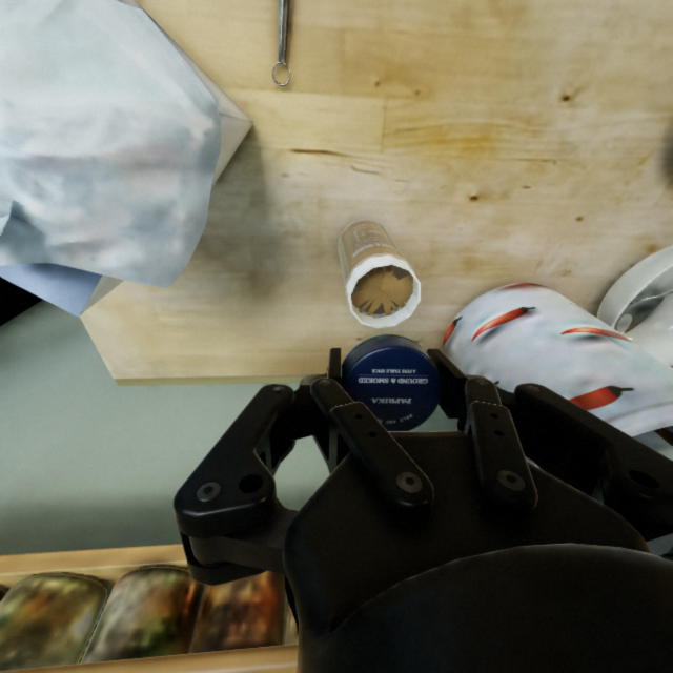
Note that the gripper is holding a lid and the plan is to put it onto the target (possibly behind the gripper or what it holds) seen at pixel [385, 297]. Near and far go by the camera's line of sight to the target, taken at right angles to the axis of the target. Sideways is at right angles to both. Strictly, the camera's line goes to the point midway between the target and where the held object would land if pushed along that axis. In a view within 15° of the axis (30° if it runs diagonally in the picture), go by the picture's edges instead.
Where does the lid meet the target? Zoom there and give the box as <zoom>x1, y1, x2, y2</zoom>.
<zoom>240, 200, 480, 440</zoom>
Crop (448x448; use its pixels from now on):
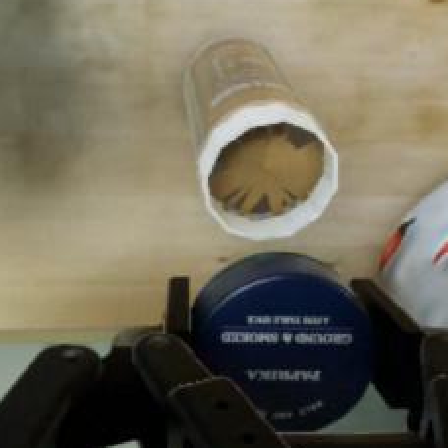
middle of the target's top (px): (271, 183)
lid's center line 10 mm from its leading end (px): (280, 351)
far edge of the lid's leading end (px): (301, 403)
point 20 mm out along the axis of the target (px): (284, 213)
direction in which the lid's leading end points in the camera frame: [-0.02, -0.33, 0.95]
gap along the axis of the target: 44 mm
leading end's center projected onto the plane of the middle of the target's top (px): (248, 250)
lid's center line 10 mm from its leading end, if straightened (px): (281, 359)
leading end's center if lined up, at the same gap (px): (305, 259)
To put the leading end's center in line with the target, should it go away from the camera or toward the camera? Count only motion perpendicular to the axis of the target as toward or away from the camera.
toward
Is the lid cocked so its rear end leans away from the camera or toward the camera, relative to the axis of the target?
toward
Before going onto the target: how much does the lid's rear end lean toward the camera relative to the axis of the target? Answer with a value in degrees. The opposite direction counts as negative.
+16
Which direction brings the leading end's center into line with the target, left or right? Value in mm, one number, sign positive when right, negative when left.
+15
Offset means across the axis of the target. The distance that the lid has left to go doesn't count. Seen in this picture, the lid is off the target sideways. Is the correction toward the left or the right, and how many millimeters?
Toward the right, 15 mm
